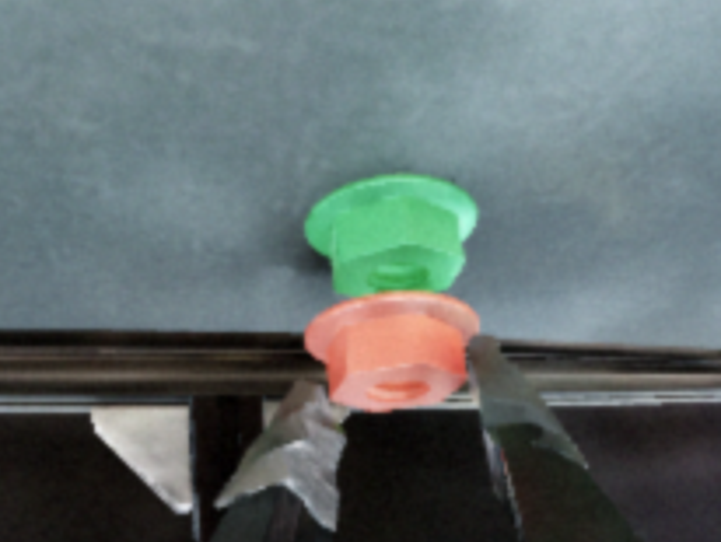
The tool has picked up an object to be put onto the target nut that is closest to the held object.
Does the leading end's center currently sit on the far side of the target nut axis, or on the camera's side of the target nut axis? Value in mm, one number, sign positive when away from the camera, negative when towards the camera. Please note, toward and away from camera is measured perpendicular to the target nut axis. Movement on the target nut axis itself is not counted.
6.4

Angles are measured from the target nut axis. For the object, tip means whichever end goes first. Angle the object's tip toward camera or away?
toward

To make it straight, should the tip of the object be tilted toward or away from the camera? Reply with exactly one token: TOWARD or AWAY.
TOWARD

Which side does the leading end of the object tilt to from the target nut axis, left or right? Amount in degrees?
0°

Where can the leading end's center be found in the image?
(391, 330)

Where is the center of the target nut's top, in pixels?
(397, 277)

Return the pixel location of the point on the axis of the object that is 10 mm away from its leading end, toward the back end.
(396, 377)

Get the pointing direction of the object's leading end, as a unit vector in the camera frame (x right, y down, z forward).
[-0.11, -0.94, 0.33]

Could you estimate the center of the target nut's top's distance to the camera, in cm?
12.3 cm

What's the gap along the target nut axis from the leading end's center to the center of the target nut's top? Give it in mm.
8.3 mm

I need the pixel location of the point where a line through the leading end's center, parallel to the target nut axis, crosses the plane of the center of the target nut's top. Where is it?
(387, 291)
